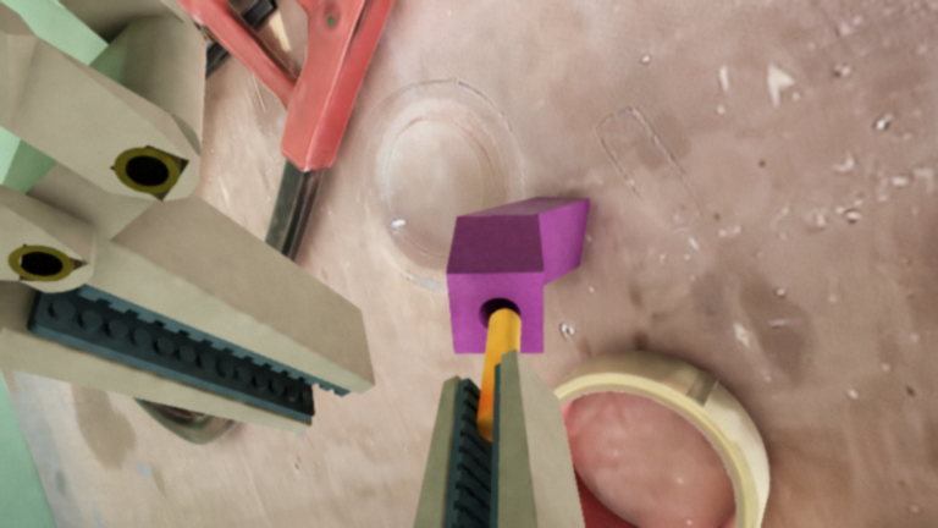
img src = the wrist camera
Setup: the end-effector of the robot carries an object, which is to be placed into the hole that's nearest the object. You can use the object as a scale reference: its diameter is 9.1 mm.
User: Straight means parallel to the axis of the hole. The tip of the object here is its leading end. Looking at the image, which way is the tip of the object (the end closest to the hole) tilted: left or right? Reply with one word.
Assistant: right
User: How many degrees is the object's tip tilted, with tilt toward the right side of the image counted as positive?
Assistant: 2°
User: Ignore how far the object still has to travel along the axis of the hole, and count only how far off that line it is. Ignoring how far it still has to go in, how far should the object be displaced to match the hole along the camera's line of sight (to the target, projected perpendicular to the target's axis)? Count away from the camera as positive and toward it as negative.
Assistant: +3.0 mm
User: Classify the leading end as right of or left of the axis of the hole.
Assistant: right
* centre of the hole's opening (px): (499, 315)
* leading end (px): (505, 317)
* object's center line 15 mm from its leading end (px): (502, 349)
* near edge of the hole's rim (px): (499, 297)
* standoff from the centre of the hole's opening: 4.9 mm
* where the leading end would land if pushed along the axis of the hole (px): (505, 307)
